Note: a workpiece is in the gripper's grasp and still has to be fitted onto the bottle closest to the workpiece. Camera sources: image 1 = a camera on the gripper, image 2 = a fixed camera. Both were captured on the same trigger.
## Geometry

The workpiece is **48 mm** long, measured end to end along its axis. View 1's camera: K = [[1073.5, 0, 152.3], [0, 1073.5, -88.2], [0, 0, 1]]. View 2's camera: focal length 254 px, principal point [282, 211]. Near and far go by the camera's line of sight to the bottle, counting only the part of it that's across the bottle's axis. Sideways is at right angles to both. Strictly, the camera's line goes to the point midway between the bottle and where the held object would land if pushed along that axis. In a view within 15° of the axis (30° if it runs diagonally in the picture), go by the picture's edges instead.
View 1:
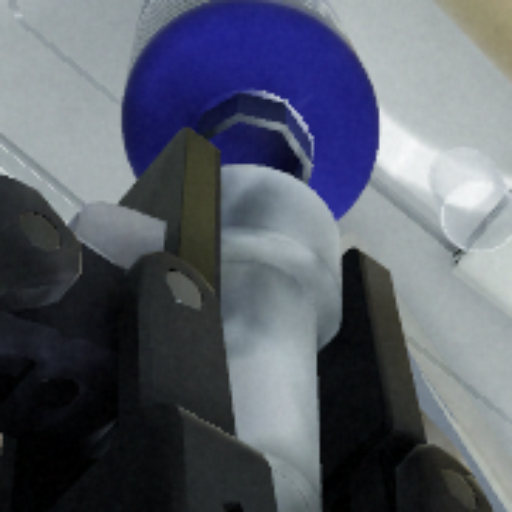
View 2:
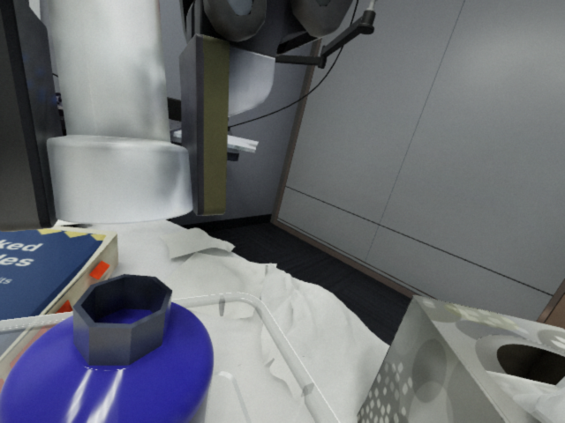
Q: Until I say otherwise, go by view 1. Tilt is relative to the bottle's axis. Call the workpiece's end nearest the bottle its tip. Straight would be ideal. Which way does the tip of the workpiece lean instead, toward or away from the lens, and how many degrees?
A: Toward the lens, 12°
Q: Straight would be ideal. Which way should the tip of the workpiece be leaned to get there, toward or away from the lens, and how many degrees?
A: Away from the lens, 12°
